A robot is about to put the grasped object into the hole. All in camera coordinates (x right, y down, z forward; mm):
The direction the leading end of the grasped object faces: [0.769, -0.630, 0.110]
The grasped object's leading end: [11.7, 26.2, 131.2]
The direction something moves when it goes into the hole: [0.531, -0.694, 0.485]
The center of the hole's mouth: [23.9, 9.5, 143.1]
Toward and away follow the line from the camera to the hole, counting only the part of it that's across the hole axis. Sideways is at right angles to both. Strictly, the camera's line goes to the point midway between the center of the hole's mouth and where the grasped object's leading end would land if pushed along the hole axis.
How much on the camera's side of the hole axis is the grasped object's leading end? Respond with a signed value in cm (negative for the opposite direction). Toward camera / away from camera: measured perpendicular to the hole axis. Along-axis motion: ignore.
0.02

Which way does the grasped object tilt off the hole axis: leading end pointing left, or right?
right

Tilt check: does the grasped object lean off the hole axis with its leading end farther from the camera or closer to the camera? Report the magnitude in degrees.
closer, 20°

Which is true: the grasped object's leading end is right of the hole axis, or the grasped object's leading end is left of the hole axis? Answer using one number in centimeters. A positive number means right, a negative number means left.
0.05
